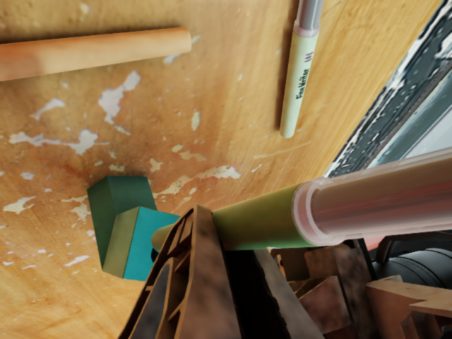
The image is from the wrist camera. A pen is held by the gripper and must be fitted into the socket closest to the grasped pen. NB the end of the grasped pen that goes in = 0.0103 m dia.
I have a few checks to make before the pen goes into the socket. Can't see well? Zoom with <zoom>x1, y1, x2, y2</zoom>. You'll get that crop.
<zoom>80, 180, 190, 290</zoom>
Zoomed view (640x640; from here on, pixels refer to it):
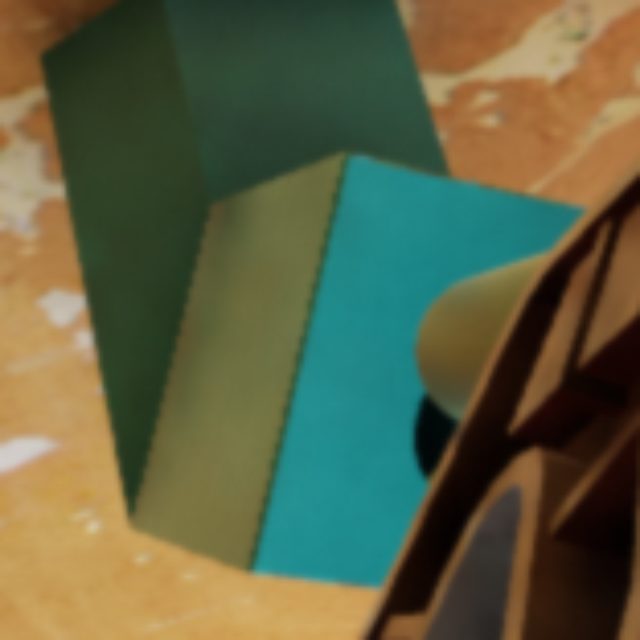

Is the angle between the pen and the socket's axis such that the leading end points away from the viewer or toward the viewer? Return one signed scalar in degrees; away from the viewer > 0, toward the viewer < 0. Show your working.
If it were straight, the pen would be seen about 19° from end-on
It's seen about 20° from end-on
Its back end leans 20 - 19 = 1° away from the viewer, so its leading end points toward the viewer
So: -1

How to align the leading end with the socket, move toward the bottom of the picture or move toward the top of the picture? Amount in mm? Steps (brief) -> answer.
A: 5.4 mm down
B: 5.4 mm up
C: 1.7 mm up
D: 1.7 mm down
Leading end at (480, 350), socket at (492, 431)
Gap along the axis ≈ 14.8 mm
Pushed straight in, it lands at (412, 353)
Its miss has a component of 77.1 px toward the top of the picture
Scale that way ≈ 14.27 px/mm
Offset = 77.1 / 14.27 = 5.4 mm
So: A

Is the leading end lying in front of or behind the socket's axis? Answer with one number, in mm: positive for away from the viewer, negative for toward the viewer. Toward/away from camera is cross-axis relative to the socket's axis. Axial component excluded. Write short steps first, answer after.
Leading end at (480, 350), socket at (492, 431)
Gap along the axis ≈ 14.8 mm
Pushed straight in, it lands at (412, 353)
Its miss has a component of 84.5 px toward the viewer
Scale that way ≈ 13.43 px/mm
Offset = 84.5 / 13.43 = 6.3 mm
So: -6.3
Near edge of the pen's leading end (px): (409, 349)
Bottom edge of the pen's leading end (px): (477, 425)
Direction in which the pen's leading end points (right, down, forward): [-0.51, 0.24, 0.83]
